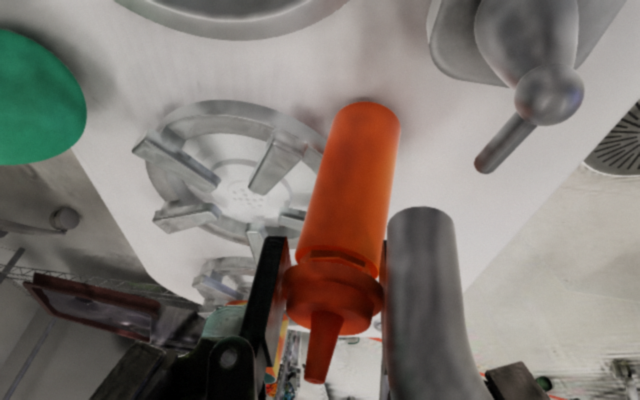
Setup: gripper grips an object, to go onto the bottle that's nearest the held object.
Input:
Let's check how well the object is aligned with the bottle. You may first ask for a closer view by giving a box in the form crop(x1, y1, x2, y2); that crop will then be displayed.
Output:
crop(220, 140, 480, 400)
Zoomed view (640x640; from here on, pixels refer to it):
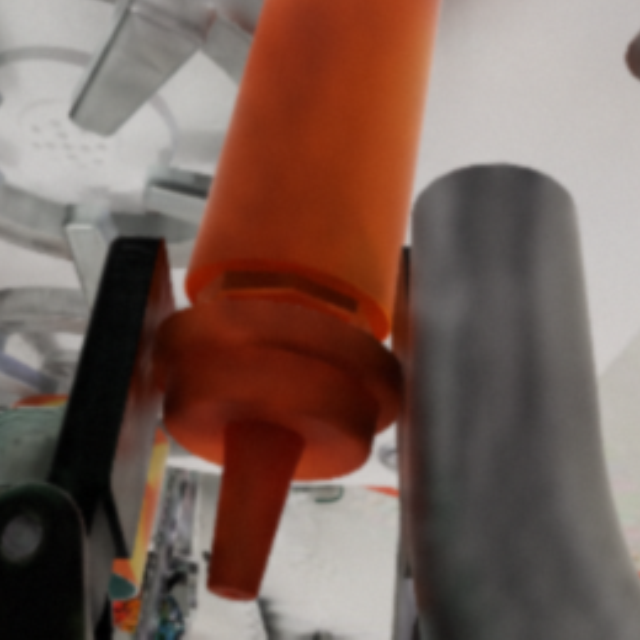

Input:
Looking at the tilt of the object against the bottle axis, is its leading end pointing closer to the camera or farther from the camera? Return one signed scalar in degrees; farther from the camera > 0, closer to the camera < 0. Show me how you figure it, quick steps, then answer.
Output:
If it were straight, the object would be seen about 65° from end-on
It's seen about 64° from end-on
Its rear end leans 65 - 64 = 1° closer to the camera, so its leading end points farther from the camera
=> 1

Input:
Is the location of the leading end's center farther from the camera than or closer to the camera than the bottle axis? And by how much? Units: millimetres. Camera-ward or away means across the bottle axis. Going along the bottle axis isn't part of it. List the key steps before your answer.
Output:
Leading end at (277, 360), bottle at (281, 332)
Gap along the axis ≈ 13.4 mm
Pushed straight on, it lands at (290, 277)
Its miss has a component of 56.5 px closer to the camera
Scale that way ≈ 3.11 px/mm
Offset = 56.5 / 3.11 = 18.2 mm
=> closer, 18.2 mm

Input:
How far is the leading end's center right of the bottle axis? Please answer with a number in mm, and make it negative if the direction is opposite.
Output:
0.1
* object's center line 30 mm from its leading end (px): (246, 588)
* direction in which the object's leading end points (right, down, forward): [0.15, -0.77, 0.62]
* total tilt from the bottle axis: 1 degree
